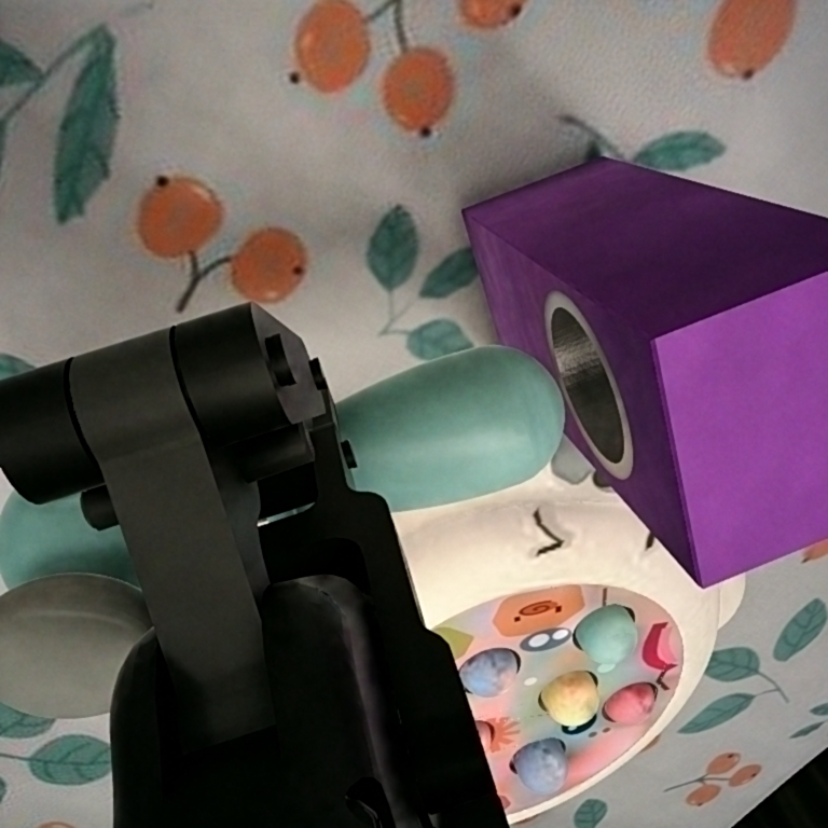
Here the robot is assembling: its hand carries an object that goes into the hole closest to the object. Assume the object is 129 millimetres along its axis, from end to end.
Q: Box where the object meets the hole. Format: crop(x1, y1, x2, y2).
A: crop(380, 150, 820, 590)
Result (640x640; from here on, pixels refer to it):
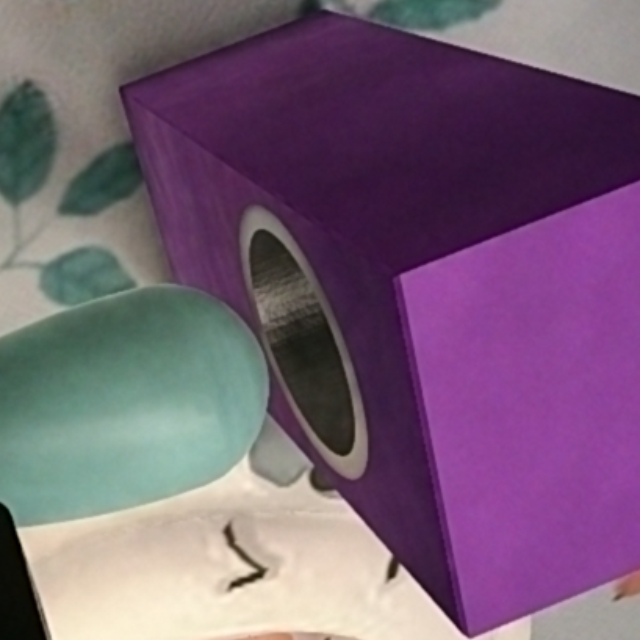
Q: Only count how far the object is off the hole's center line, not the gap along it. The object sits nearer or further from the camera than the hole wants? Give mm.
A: Nearer, 2.1 mm.
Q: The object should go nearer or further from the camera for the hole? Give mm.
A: Further, 2.1 mm.
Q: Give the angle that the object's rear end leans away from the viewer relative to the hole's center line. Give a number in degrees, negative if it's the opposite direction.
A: 0
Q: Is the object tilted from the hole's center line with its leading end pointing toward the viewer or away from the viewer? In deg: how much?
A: 0°
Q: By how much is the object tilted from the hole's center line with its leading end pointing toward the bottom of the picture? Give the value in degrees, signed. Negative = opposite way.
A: 5
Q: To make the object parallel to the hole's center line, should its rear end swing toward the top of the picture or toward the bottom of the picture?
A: down
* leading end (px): (262, 359)
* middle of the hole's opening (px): (299, 343)
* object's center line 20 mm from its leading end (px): (141, 396)
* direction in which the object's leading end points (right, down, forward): [0.96, -0.29, 0.04]
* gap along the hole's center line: 6.9 mm
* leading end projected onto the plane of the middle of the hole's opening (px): (302, 343)
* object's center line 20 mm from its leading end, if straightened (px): (145, 405)
